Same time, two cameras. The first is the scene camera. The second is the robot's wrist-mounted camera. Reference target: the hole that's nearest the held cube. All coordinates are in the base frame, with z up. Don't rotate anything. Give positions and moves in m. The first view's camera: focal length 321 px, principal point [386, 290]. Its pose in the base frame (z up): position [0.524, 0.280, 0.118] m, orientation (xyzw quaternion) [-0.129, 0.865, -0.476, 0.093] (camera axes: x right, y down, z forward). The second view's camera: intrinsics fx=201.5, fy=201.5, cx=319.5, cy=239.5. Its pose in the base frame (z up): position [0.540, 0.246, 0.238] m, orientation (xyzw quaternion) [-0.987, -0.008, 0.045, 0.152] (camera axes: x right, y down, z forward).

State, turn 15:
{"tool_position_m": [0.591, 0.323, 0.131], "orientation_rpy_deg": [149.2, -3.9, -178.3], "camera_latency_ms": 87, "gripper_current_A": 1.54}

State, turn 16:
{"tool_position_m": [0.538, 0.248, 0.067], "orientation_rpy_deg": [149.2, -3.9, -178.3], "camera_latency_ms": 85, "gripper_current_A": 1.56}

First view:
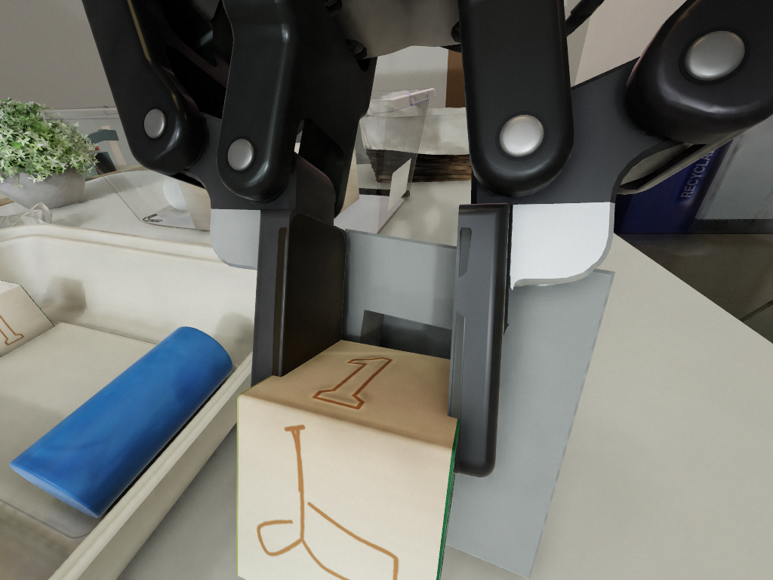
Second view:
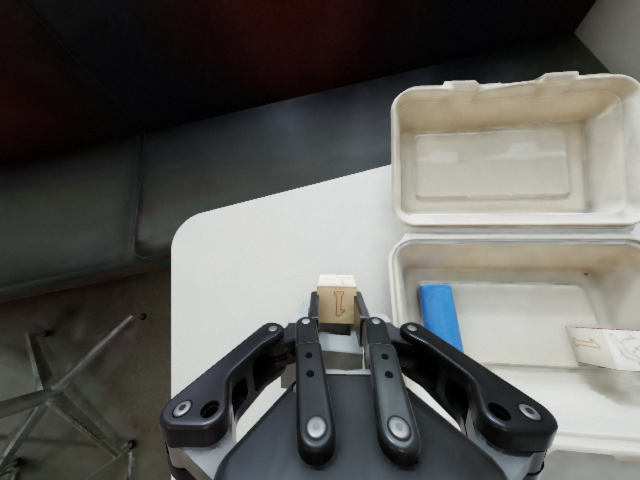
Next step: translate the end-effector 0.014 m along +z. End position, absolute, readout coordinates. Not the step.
[0.538, 0.248, 0.081]

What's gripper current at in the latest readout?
1.56 A

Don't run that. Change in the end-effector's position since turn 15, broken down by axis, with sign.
[-0.053, -0.075, -0.064]
